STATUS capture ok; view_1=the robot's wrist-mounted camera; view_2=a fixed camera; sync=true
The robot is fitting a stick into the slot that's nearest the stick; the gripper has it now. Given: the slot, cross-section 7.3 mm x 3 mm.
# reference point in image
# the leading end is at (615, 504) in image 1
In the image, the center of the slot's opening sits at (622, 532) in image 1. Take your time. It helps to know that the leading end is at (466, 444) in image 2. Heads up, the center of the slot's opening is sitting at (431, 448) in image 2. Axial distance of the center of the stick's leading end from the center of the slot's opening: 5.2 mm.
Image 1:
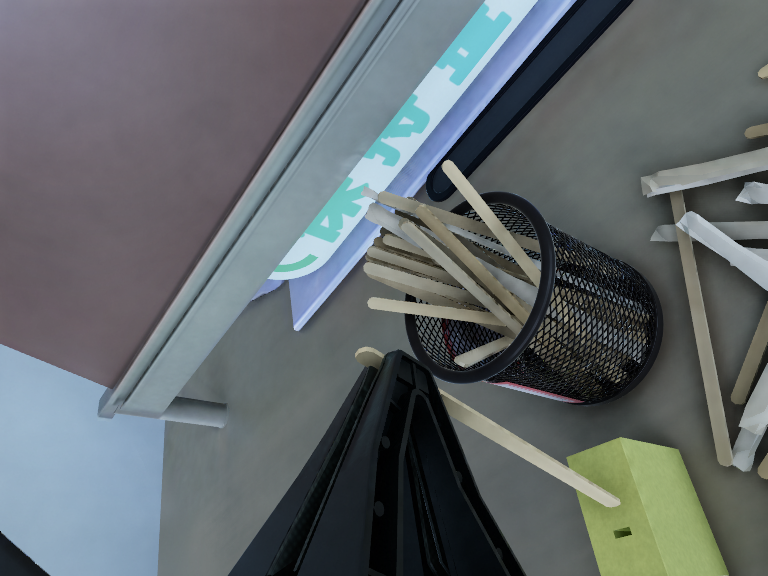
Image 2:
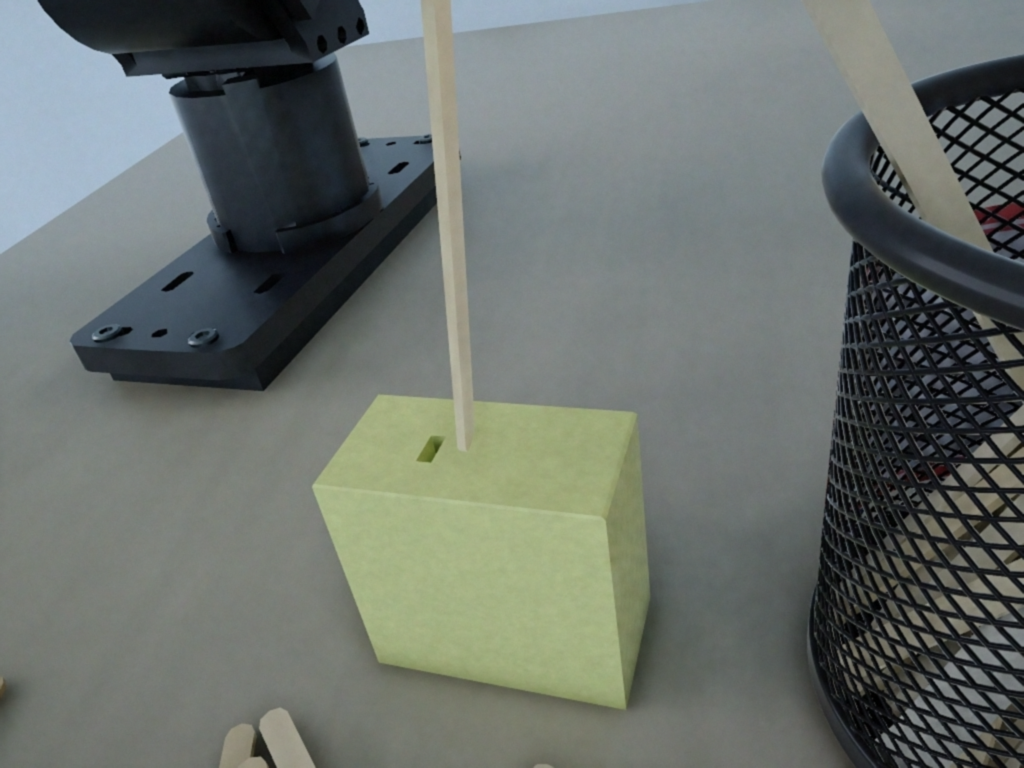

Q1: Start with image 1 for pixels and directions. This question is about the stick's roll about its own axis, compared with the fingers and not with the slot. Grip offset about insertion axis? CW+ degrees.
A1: -5°
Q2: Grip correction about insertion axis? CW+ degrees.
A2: +5°
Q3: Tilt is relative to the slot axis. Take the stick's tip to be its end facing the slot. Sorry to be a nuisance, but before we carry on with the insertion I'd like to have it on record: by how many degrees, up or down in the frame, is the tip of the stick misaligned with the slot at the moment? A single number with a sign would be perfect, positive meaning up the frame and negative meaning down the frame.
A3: -13°
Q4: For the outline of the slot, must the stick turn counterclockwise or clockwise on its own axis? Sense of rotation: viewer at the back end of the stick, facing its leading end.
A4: Clockwise
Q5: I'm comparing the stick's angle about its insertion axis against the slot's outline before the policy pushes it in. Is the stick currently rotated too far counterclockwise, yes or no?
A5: Yes.
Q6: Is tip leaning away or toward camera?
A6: away
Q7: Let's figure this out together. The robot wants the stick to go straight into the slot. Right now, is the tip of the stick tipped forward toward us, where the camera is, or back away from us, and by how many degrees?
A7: Back away from us, 5 degrees.
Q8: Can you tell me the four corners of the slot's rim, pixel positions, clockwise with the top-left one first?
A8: (613, 530), (629, 526), (632, 534), (615, 538)
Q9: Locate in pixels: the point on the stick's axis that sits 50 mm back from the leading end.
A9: (547, 463)
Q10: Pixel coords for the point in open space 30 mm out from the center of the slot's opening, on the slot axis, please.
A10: (577, 531)
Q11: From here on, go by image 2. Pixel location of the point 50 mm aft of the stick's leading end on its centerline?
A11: (448, 181)
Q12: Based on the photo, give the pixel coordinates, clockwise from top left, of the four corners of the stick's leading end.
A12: (466, 433), (474, 434), (467, 456), (458, 454)
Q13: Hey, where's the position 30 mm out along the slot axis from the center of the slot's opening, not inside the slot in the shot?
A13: (392, 301)
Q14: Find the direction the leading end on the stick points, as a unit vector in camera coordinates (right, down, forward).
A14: [0.00, 0.70, 0.72]
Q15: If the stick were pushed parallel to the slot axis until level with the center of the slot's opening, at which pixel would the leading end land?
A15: (472, 468)
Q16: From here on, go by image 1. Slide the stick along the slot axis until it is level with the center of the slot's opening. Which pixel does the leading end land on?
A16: (623, 505)
